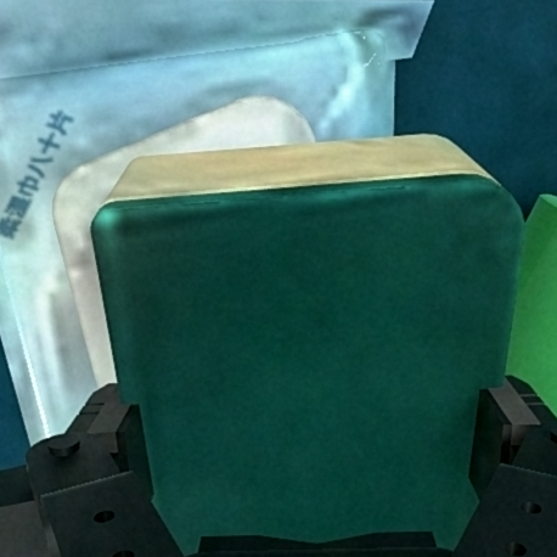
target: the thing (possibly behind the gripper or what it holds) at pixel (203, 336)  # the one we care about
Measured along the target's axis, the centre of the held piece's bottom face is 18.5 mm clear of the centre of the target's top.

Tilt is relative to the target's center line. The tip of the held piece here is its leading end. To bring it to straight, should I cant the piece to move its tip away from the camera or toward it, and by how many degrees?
Tip away from the camera, 4°
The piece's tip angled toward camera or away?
toward
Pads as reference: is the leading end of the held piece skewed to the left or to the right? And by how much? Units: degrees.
3 degrees left
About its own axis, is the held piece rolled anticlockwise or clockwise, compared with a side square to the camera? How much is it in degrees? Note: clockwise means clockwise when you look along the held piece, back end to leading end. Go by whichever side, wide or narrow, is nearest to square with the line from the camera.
5 degrees clockwise
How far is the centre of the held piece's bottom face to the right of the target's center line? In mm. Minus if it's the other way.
26.2
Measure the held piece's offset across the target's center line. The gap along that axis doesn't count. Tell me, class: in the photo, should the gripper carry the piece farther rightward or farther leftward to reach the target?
It should carry it farther leftward.
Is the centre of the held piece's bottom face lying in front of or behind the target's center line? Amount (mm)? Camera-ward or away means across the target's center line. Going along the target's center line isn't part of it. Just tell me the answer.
3.6 mm in front
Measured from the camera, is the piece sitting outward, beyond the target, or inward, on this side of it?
Inward
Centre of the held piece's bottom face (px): (303, 356)
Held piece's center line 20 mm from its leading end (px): (309, 402)
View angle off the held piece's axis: 31 degrees
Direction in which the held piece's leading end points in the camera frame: [-0.07, -0.48, 0.87]
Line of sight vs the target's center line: 26 degrees
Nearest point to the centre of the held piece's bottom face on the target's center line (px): (197, 368)
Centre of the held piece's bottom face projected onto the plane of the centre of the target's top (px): (299, 326)
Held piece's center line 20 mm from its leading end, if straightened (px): (309, 397)
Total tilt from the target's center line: 4 degrees
